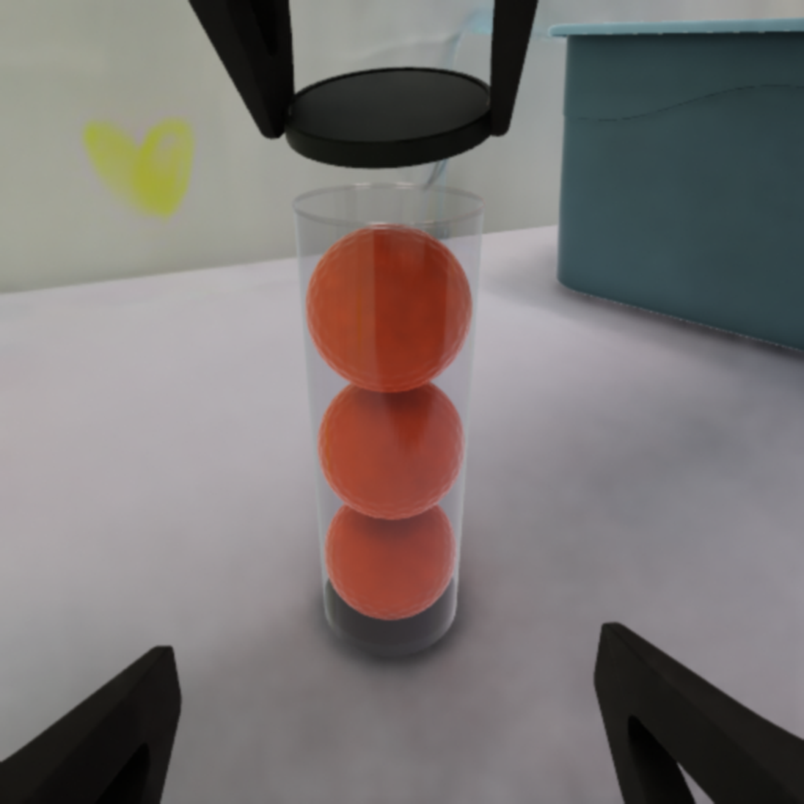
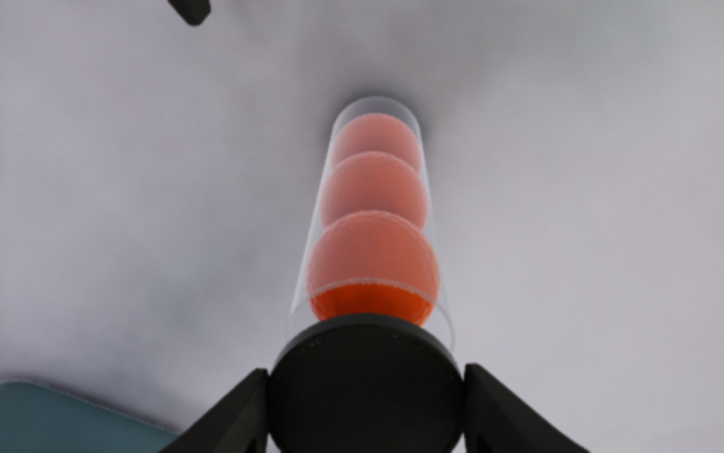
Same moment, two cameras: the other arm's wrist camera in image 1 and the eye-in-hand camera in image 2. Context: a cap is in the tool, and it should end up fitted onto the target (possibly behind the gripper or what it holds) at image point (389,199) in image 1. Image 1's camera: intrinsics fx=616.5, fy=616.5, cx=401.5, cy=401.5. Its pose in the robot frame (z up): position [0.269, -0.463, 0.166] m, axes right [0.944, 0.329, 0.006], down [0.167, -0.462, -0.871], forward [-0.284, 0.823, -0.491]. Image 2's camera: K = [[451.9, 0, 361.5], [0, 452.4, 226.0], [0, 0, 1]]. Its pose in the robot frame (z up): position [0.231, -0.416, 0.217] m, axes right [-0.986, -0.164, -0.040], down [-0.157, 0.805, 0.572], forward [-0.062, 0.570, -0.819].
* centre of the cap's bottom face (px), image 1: [390, 123]
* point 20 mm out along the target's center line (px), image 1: [388, 107]
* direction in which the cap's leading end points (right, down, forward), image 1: [0.06, 0.72, 0.70]
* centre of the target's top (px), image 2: [369, 345]
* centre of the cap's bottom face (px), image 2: [365, 398]
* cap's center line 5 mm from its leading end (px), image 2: [365, 414]
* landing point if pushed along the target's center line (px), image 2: [367, 344]
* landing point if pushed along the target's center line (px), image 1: [390, 200]

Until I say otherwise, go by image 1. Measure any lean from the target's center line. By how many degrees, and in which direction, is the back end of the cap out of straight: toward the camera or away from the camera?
15°, toward the camera

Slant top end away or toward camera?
away

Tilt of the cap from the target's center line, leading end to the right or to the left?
right

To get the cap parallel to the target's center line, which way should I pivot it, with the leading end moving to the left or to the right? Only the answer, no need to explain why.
left
